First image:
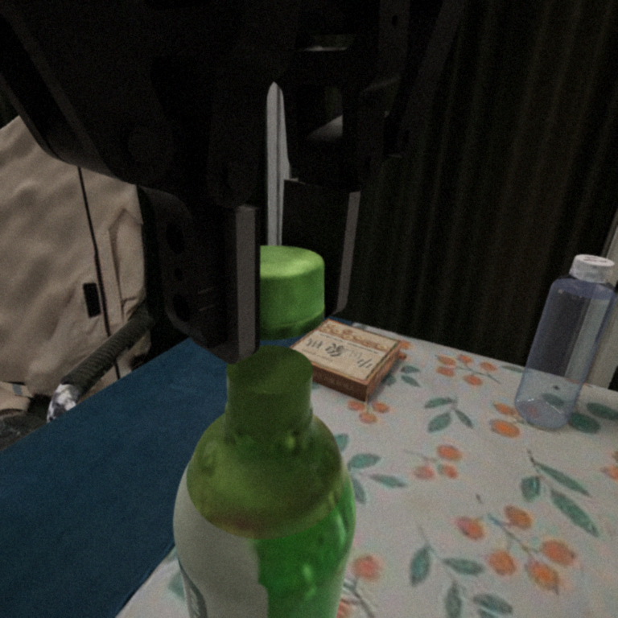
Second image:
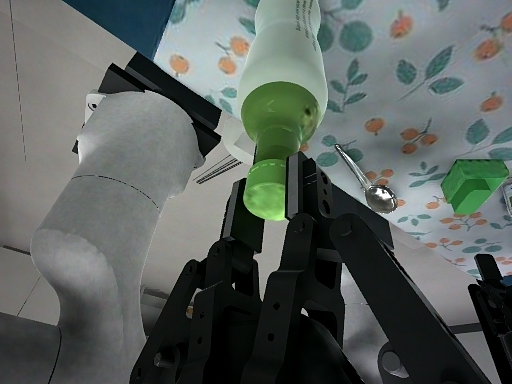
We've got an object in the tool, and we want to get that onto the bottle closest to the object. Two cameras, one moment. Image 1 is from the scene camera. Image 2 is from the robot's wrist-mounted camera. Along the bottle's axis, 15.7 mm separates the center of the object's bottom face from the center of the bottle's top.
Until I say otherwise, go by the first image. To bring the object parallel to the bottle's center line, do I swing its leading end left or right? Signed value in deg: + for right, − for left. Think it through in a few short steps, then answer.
Leading end at (270, 316)
10 mm back along its center line: (269, 282)
If it were straight, that would be at (270, 283)
The difference has a component of 1.6 px left
At about 3.69 px/mm, that's 1.6 / 3.69 = 0.4 mm
Its back end leans asin(0.4 / 10) = 2° that way, so its leading end points right
Answer: -2

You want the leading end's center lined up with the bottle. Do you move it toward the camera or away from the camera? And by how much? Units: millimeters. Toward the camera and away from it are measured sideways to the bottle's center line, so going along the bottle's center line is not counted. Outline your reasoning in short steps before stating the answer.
The first image: leading end at (270, 316), bottle at (270, 367)
The second image: leading end at (275, 179), bottle at (276, 161)
Let g be the gap along the axis, d the offset away from the first image's camera, and s the offset to the right in the first image
s ≈ -0.2 mm
In the first image it looks 14.2 mm out along the axis: 0.83 g + 0.55 d = 14.2
In the second image it looks 9.9 mm out along the axis: 0.72 g - 0.7 d + 0.06 s = 9.9
Solving: g = 15.8 mm, d = 2.0 mm
Answer: Toward, 2.0 mm

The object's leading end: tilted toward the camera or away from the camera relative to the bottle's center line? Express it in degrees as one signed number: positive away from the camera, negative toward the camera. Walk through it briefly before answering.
If it were straight, the object would be seen about 63° from end-on
It's seen about 66° from end-on
Its back end leans 66 - 63 = 3° away from the camera, so its leading end points toward the camera
Answer: -3
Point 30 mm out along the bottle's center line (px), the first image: (271, 270)
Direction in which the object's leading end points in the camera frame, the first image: [-0.01, 0.92, 0.39]
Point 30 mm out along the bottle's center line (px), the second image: (273, 203)
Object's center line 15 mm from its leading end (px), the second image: (272, 201)
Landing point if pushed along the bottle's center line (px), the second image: (277, 158)
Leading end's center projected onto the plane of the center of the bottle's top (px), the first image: (269, 363)
